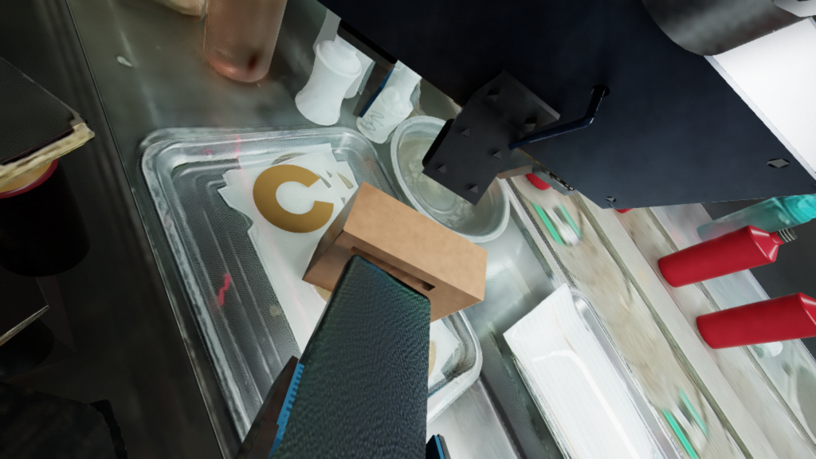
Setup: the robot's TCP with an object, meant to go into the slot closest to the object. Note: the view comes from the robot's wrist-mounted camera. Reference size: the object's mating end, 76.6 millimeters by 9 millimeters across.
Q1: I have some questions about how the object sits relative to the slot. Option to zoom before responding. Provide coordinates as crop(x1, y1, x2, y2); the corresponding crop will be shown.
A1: crop(200, 99, 560, 459)
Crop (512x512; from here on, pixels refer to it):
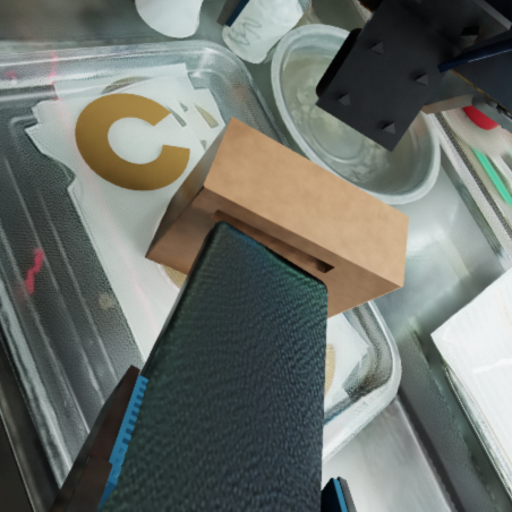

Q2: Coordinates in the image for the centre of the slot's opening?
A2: [274, 243]

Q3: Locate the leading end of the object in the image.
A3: [271, 256]

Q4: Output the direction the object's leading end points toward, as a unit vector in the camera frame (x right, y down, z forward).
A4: [0.10, -0.47, 0.88]

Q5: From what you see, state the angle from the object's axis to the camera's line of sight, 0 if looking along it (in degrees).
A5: 37

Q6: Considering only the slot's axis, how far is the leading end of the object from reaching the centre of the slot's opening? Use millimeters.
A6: 9 mm

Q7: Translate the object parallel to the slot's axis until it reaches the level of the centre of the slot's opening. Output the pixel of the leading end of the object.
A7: [274, 243]

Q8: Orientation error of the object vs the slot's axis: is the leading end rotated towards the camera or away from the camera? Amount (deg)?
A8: 25° away

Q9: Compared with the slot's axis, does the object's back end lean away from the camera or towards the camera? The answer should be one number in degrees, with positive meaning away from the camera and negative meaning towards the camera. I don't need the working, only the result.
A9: -25
